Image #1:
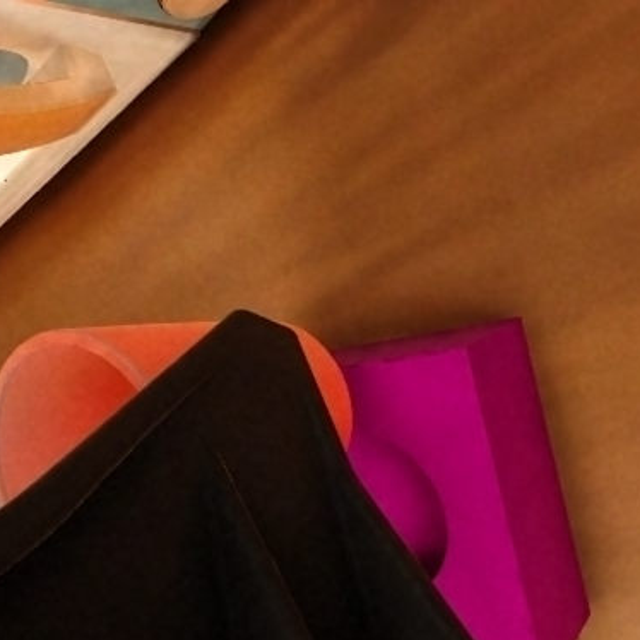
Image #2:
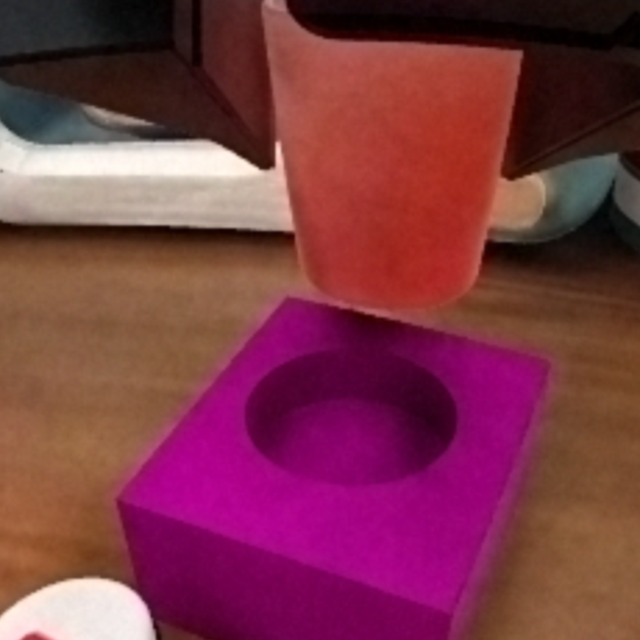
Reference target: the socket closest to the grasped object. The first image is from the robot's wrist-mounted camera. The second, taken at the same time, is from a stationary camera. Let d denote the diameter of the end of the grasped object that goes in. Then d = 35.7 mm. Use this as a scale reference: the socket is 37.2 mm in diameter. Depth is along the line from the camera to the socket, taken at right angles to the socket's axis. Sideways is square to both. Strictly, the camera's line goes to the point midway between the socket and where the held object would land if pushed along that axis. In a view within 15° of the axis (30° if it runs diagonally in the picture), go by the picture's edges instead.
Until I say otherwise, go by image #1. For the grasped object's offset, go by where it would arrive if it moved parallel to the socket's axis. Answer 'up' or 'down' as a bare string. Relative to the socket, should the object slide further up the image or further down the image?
down
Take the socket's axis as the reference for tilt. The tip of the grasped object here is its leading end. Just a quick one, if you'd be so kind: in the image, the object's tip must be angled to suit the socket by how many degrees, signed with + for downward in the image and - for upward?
-2°
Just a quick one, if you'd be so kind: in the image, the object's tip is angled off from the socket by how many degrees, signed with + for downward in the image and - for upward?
+2°
